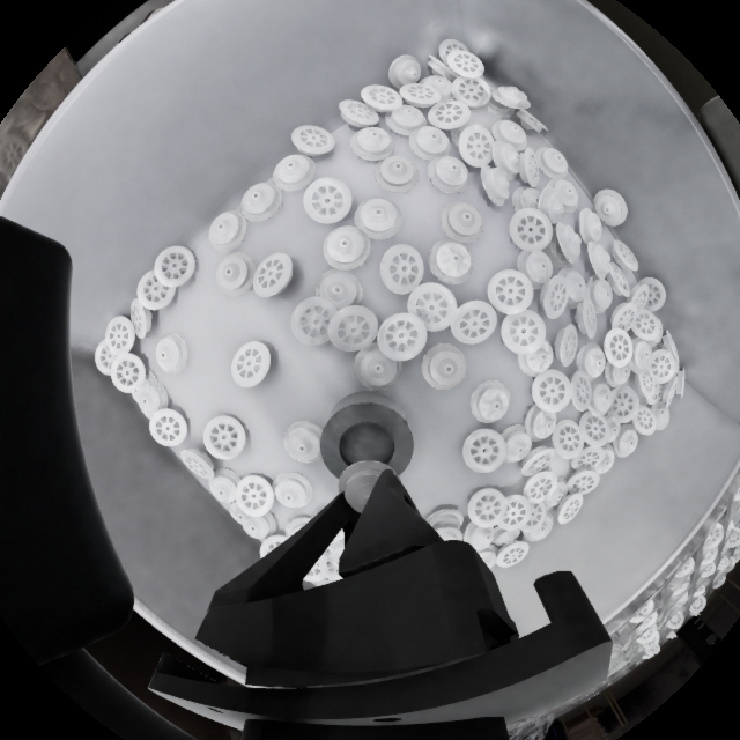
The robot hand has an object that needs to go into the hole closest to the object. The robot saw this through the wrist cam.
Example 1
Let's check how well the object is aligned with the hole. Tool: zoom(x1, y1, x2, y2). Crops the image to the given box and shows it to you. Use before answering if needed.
zoom(290, 360, 460, 530)
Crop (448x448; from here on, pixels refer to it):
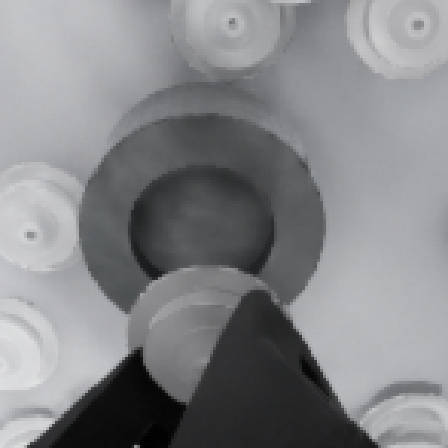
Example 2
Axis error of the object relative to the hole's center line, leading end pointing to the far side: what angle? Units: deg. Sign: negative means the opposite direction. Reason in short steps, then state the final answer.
Leading end at (210, 335)
10 mm back along its center line: (207, 367)
If it were straight, that would be at (210, 366)
The difference has a component of 2.0 px to the far side
At about 5.17 px/mm, that's 2.0 / 5.17 = 0.4 mm
Its rear end leans asin(0.4 / 10) = 2° that way, so its leading end points to the near side
=> -2
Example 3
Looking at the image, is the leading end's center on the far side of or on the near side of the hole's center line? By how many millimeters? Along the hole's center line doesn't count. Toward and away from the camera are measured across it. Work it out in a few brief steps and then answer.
Leading end at (210, 335), hole at (201, 233)
Gap along the axis ≈ 30.1 mm
Pushed straight in, it lands at (209, 261)
Its miss has a component of 27.8 px to the far side
Scale that way ≈ 4.45 px/mm
Offset = 27.8 / 4.45 = 6.2 mm
=> far side, 6.2 mm
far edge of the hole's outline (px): (202, 298)
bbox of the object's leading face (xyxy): [126, 262, 293, 400]
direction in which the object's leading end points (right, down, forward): [0.04, -0.19, 0.98]
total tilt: 4 deg
